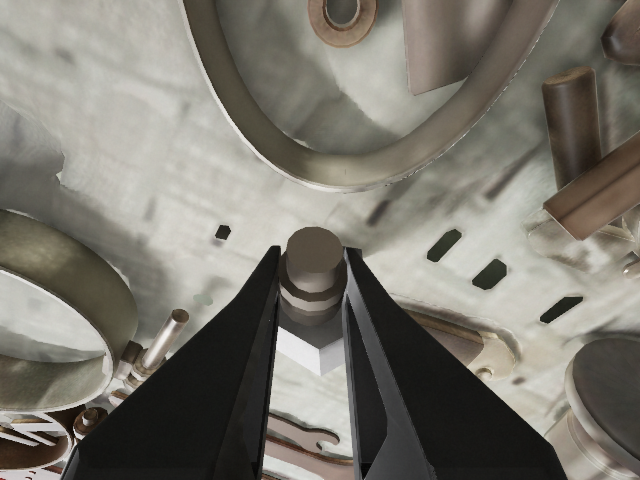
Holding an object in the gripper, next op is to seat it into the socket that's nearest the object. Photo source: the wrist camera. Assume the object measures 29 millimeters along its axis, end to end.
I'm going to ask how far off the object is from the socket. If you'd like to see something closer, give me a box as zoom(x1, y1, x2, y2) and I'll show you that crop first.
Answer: zoom(240, 210, 400, 370)
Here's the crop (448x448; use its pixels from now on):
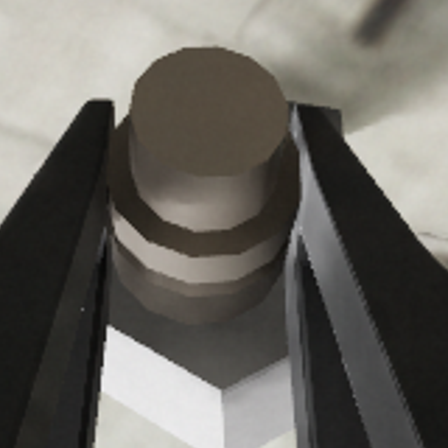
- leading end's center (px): x=198, y=240
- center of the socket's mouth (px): x=225, y=241
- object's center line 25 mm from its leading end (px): x=209, y=129
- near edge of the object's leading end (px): x=201, y=325
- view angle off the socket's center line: 32.3 deg
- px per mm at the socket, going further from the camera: 6.7
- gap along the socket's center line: 0.4 cm
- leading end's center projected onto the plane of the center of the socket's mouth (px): x=199, y=258
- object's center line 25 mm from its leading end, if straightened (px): x=187, y=110

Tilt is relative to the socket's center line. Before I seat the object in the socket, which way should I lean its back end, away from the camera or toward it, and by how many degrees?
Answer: Away from the camera, by 5.9 degrees.

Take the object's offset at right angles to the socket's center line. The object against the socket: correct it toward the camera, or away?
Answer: away

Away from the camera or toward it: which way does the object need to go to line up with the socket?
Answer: away
